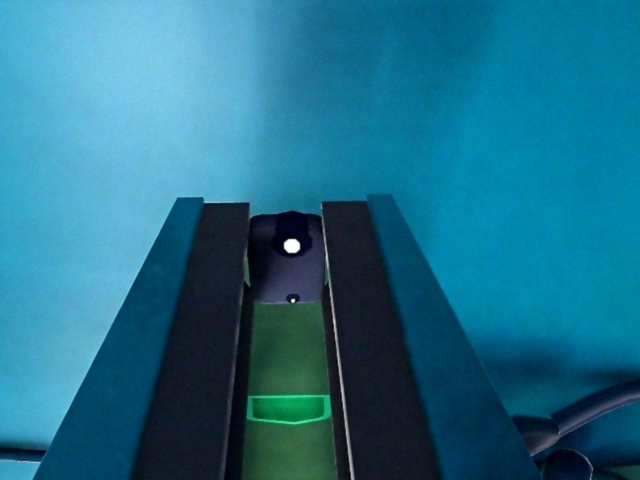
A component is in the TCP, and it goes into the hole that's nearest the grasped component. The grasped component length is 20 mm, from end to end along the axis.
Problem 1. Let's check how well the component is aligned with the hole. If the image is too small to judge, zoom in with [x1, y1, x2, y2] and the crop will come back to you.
[120, 160, 440, 480]
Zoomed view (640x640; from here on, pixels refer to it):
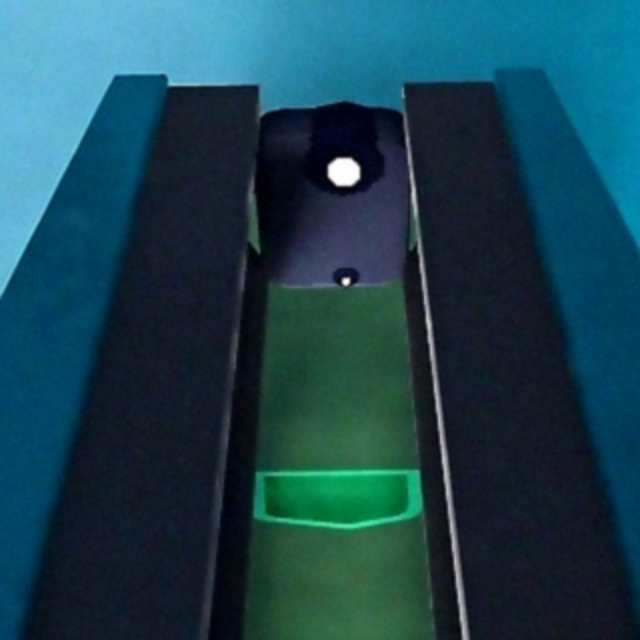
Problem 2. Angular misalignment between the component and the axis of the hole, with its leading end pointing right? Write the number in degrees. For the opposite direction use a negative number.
1
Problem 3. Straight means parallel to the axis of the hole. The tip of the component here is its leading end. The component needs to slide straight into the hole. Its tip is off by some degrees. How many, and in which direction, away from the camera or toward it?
10 degrees, away from the camera.
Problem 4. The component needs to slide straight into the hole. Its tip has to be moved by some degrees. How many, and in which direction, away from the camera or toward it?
10 degrees, toward the camera.
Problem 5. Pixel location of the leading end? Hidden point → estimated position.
(335, 275)
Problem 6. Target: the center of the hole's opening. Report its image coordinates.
(335, 499)
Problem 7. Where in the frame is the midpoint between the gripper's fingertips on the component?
(333, 201)
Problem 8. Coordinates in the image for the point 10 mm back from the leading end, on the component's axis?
(334, 198)
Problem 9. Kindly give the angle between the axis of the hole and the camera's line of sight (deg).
42
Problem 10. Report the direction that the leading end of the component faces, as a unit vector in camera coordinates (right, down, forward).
[-0.02, 0.71, 0.70]
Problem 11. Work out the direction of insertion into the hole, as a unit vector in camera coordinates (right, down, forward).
[-0.03, 0.83, 0.56]
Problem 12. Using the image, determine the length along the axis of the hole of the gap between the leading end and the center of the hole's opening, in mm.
29.5
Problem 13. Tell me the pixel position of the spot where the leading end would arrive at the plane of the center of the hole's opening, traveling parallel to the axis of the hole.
(333, 502)
